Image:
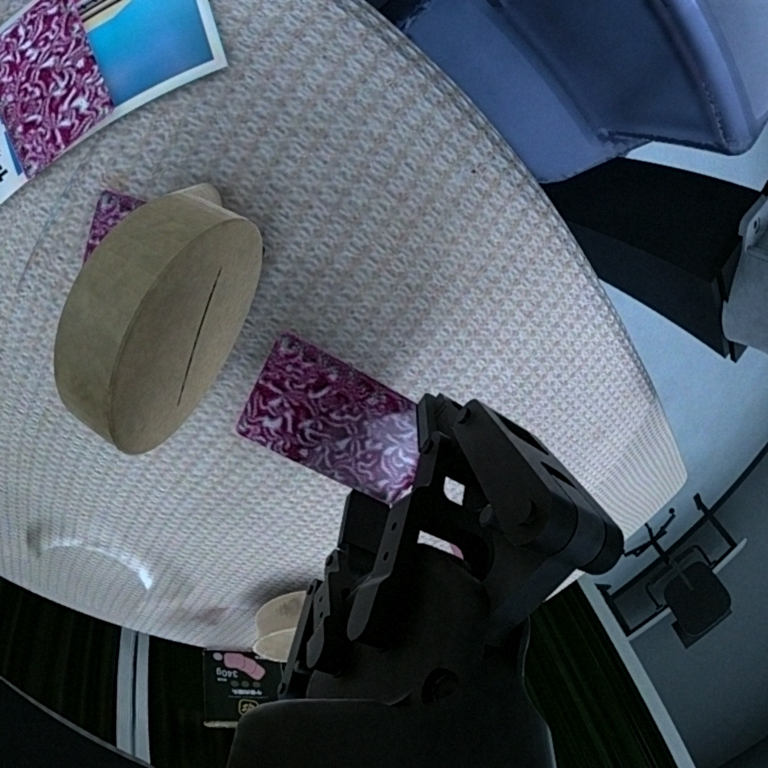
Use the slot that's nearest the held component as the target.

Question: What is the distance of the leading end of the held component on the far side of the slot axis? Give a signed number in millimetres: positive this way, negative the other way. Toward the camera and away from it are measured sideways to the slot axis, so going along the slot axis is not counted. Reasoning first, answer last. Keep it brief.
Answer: Leading end at [255, 383], slot at [195, 342]
Gap along the axis ≈ 20.2 mm
Pushed straight in, it lands at [216, 362]
Its miss has a component of 27.6 px away from the camera
Scale that way ≈ 0.81 px/mm
Offset = 27.6 / 0.81 = 34.1 mm
Final answer: 34.1
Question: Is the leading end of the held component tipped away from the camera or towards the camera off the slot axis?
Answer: Towards
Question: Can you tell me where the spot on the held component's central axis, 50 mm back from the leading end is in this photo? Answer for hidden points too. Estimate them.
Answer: [355, 437]
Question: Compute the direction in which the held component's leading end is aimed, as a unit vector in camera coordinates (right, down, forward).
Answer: [-0.85, -0.47, -0.22]
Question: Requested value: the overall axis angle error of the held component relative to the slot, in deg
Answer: 6°
